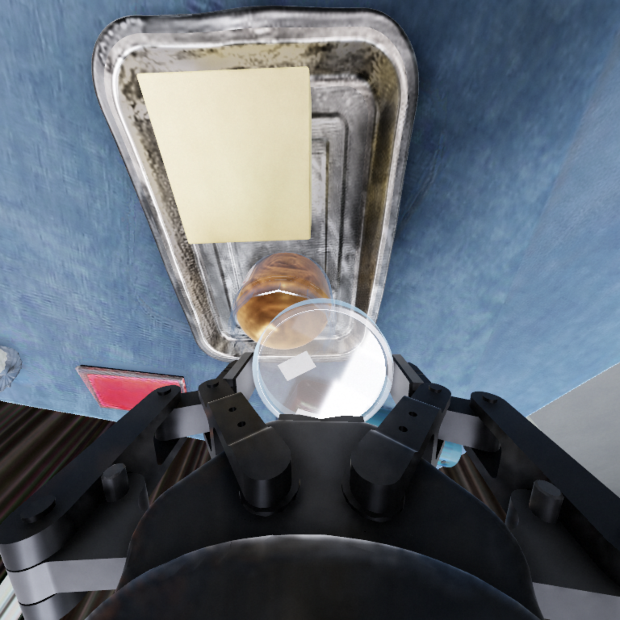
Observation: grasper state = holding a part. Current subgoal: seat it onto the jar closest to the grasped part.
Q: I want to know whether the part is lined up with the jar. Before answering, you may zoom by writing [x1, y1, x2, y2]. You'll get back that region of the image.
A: [180, 220, 470, 510]
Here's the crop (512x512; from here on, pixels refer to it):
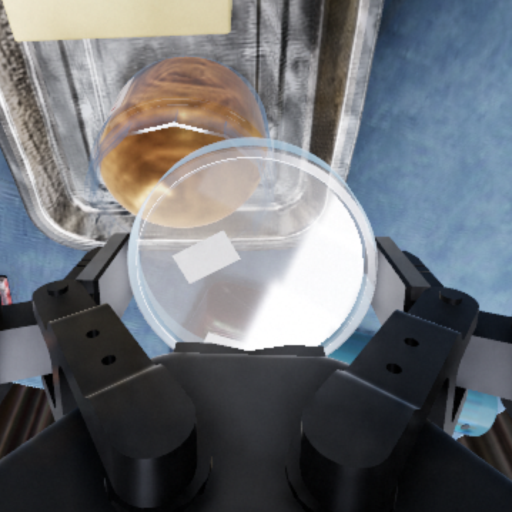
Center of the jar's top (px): (179, 203)
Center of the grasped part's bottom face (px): (250, 250)
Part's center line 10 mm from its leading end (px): (250, 263)
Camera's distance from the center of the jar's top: 17.2 cm
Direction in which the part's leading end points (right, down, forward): [0.06, -0.21, 0.97]
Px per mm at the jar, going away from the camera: 1.8
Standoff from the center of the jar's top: 26.7 mm
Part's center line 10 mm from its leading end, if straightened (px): (252, 271)
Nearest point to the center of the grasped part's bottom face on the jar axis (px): (172, 250)
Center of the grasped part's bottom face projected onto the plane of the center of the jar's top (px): (247, 203)
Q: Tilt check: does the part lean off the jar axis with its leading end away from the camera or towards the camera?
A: Away
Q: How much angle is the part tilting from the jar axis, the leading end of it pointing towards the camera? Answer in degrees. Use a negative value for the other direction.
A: -21
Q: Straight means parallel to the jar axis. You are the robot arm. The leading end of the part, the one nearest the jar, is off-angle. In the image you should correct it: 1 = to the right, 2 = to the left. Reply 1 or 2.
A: 2
